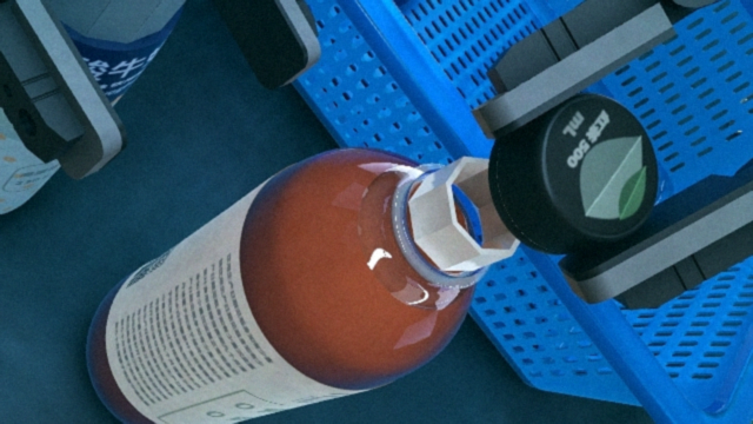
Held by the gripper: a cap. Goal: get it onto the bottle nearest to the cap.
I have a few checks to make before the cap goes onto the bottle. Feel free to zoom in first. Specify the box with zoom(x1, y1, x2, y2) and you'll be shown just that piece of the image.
zoom(390, 30, 680, 320)
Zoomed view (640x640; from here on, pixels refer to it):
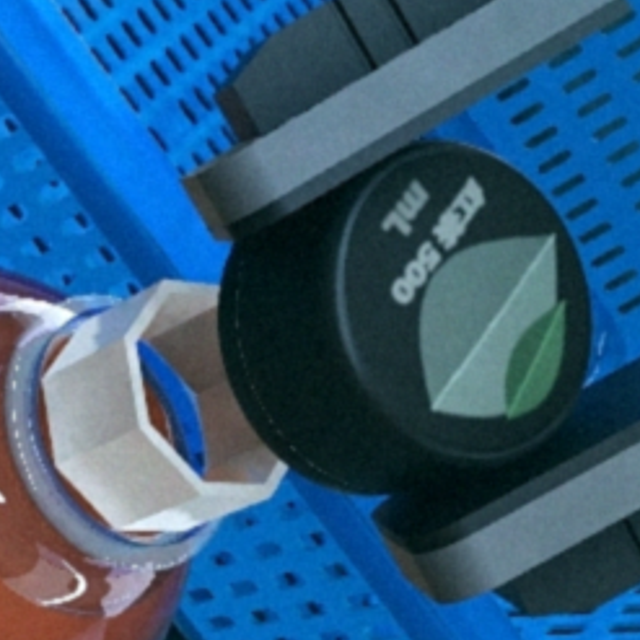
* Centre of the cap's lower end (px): (352, 336)
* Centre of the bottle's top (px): (217, 389)
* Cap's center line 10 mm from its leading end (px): (418, 315)
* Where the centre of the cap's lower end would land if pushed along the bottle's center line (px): (196, 407)
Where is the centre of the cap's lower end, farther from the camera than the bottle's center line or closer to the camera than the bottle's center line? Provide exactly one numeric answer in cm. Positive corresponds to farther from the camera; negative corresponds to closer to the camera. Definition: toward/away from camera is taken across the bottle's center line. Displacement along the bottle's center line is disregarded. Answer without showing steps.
-0.40
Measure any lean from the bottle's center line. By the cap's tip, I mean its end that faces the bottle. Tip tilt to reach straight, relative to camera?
12.8° toward the camera.
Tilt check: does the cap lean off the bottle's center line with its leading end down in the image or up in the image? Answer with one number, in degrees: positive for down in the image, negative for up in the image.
-3.9
